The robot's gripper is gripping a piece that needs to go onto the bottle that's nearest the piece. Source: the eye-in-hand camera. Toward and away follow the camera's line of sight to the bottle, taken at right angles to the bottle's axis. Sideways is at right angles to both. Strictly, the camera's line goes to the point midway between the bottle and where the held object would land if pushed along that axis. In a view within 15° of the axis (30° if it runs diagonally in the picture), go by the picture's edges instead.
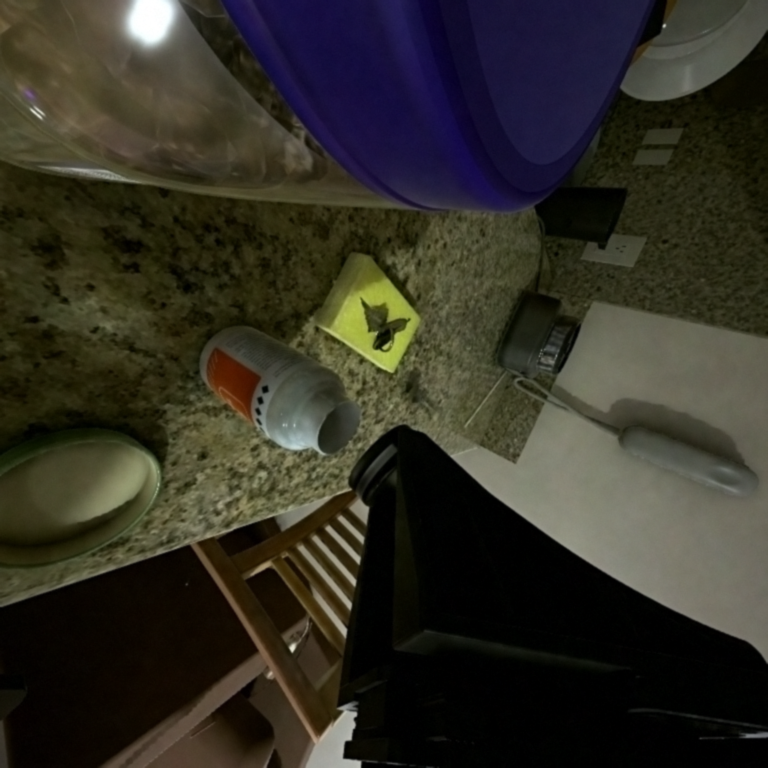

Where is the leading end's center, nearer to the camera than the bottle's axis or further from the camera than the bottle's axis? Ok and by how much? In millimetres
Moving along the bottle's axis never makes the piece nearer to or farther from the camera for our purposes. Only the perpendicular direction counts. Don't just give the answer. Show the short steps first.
Leading end at (379, 455), bottle at (340, 428)
Gap along the axis ≈ 24.6 mm
Pushed straight on, it lands at (344, 432)
Its miss has a component of 5.9 px further from the camera
Scale that way ≈ 1.08 px/mm
Offset = 5.9 / 1.08 = 5.5 mm
Answer: Further, 5.5 mm
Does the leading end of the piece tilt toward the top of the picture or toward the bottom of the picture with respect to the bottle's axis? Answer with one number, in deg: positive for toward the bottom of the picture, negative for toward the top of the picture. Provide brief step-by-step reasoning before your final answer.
Leading end at (379, 455)
10 mm back along its center line: (393, 469)
If it were straight, that would be at (395, 465)
The difference has a component of 4.3 px toward the bottom of the picture
At about 2.16 px/mm, that's 4.3 / 2.16 = 2.0 mm
Its back end leans asin(2.0 / 10) = 12° that way, so its leading end points toward the top of the picture
Answer: -12
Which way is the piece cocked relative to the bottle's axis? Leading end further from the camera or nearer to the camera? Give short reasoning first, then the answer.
If it were straight, the piece would be seen about 64° from end-on
It's seen about 74° from end-on
Its back end leans 74 - 64 = 10° further from the camera, so its leading end points nearer to the camera
Answer: Nearer
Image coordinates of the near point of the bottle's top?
(323, 417)
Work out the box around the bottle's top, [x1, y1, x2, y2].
[315, 400, 361, 455]
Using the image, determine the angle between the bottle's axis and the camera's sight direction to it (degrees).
55°
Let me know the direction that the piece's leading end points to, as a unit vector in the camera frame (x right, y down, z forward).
[-0.69, -0.60, 0.41]
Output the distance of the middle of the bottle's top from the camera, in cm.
16.4 cm
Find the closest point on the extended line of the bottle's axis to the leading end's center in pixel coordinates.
(375, 451)
